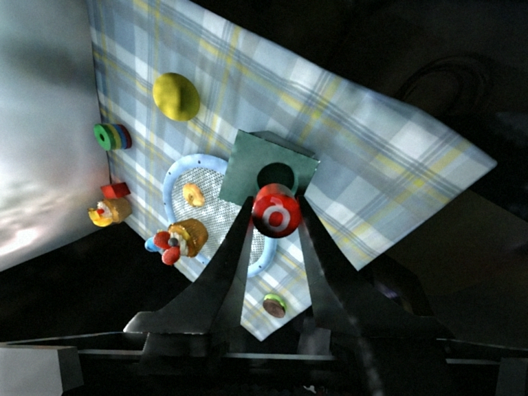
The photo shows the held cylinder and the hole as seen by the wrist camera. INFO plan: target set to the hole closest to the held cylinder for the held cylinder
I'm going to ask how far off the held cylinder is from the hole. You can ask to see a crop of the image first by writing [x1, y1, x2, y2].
[230, 120, 340, 230]
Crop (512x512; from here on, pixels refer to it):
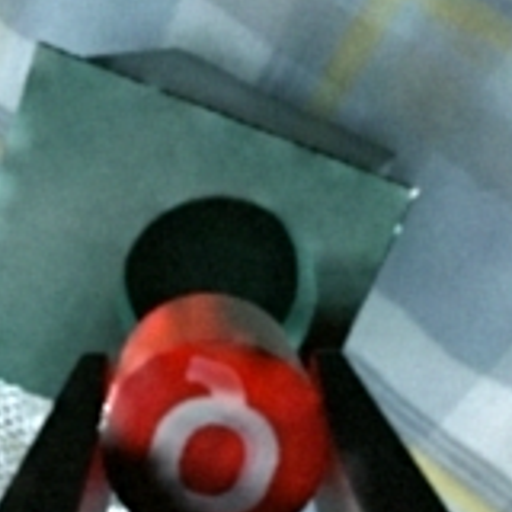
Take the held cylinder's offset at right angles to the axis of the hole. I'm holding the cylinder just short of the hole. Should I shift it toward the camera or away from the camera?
I should shift it toward the camera.
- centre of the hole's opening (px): (216, 296)
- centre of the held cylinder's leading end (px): (208, 380)
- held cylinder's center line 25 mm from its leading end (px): (213, 440)
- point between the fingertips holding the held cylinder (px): (198, 370)
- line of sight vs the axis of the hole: 12 degrees
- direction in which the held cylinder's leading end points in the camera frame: [0.04, -0.29, 0.96]
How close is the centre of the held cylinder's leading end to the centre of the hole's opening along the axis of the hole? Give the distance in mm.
Unclear from nearly end-on: roughly 0 to 7 mm. A look from the side would help.
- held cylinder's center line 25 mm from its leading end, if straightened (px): (216, 439)
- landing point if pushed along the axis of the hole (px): (207, 373)
